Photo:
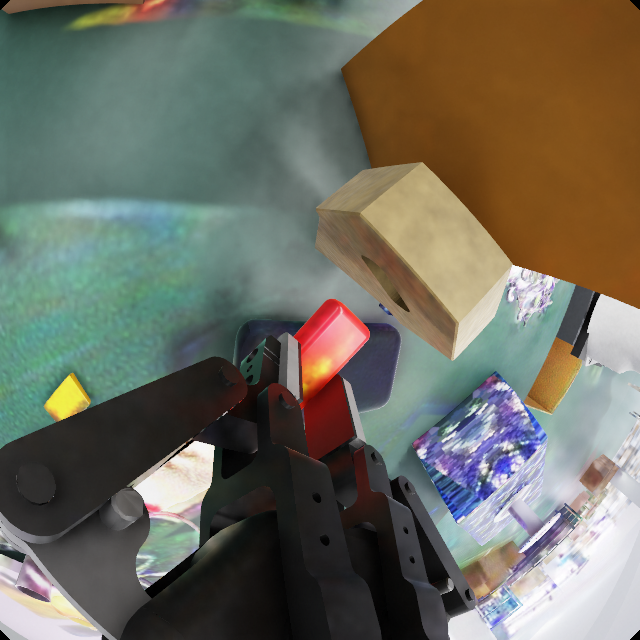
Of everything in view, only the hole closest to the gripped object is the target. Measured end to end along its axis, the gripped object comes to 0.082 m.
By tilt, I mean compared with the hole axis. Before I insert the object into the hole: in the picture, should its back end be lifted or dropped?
Lifted
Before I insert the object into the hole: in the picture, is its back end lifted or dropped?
Dropped
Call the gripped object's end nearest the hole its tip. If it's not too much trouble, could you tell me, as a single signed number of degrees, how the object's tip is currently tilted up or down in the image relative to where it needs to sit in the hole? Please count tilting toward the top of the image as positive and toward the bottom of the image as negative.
+5°
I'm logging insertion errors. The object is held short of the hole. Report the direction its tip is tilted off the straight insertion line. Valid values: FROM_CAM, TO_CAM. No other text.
TO_CAM
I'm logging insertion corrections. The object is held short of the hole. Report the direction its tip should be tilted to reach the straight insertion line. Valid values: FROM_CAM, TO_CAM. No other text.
FROM_CAM
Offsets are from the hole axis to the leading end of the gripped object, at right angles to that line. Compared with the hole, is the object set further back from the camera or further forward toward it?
Further back
